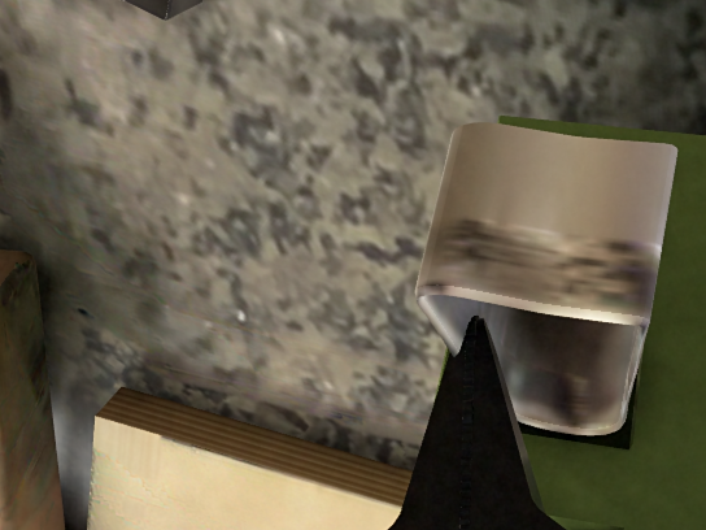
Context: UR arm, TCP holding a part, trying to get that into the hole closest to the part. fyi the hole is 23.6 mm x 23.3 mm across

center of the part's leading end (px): (569,367)
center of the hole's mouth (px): (561,371)
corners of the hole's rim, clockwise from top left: (498,299), (646,318), (632,450), (473,425)
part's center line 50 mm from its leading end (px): (542,238)
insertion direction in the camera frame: [0.08, 0.61, 0.79]
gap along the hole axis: 7.1 mm
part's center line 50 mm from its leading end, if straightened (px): (585,132)
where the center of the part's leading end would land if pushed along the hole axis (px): (567,391)

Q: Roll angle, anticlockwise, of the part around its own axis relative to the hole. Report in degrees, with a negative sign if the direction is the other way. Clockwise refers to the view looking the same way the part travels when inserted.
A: -3

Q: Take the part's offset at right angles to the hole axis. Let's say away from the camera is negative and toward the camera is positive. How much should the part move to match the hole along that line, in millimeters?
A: -3.6 mm

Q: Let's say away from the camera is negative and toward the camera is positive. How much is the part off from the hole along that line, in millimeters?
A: +3.6 mm

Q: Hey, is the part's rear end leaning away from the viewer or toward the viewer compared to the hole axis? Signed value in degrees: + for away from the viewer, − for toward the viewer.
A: -16

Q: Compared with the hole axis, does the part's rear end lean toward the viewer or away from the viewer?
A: toward

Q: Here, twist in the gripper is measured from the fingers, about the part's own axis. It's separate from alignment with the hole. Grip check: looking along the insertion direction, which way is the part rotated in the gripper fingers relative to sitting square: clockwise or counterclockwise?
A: Clockwise

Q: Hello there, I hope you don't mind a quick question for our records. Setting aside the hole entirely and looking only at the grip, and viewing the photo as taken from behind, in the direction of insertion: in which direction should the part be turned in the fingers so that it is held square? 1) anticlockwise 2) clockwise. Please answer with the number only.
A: 1
